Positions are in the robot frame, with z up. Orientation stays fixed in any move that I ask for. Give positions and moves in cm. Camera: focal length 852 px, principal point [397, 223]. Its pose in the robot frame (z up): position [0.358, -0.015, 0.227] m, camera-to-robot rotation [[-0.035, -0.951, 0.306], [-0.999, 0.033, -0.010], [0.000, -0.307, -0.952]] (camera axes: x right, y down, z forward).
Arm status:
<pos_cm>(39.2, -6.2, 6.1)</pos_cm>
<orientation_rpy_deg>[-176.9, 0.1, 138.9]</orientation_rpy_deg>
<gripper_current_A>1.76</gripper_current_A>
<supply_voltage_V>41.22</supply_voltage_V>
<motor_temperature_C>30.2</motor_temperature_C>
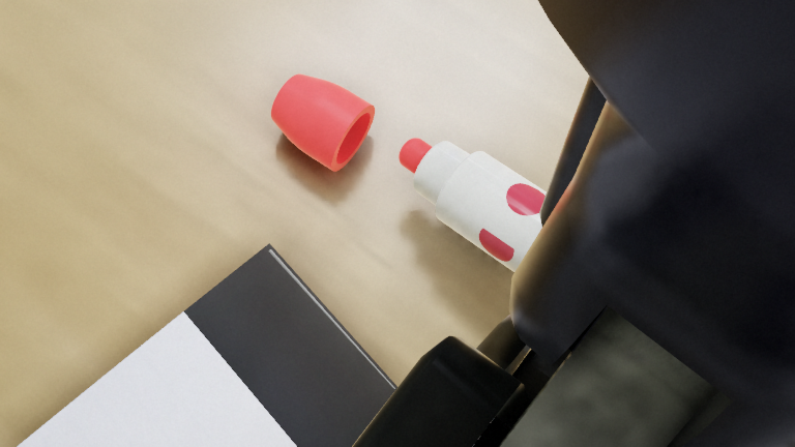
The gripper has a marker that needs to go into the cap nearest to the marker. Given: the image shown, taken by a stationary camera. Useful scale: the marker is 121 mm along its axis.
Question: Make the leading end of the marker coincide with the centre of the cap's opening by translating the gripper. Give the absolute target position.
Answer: (39.8, -5.1, 5.3)
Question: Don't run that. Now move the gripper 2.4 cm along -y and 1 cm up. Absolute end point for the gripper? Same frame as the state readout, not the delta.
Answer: (39.2, -8.6, 7.1)
